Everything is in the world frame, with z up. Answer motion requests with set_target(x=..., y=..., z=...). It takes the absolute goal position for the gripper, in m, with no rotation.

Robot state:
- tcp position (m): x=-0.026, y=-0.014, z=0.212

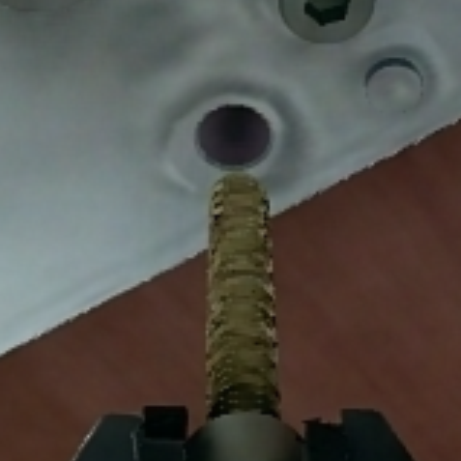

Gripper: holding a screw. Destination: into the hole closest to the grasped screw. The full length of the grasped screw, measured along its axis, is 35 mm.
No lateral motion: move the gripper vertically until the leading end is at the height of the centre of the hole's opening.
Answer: set_target(x=-0.026, y=-0.014, z=0.200)
